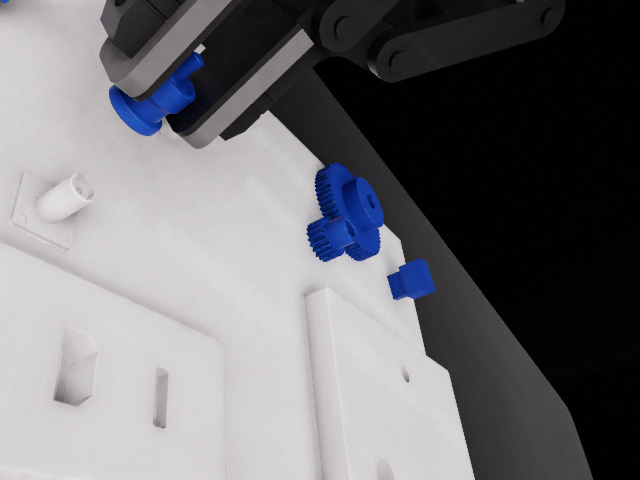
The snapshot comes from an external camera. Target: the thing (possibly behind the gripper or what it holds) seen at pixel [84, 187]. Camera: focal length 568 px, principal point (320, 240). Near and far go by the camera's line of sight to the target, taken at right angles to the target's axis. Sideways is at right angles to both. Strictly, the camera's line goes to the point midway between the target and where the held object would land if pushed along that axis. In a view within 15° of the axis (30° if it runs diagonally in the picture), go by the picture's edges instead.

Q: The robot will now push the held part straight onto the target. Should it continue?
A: Not yet. Swing the held part's tail end 5 degrees down in the image and 9 degrees towards the camera, pivoting on its leading end. Shift the held part 9 mm down in the image and 2 mm away from the camera. Then guide it straight on.
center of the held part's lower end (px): (131, 112)
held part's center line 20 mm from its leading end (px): (194, 61)
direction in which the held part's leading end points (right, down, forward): [-0.81, 0.51, 0.28]
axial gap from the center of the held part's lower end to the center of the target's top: 27 mm
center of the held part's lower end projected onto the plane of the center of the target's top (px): (57, 161)
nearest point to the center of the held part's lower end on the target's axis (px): (157, 141)
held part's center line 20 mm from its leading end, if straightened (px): (194, 70)
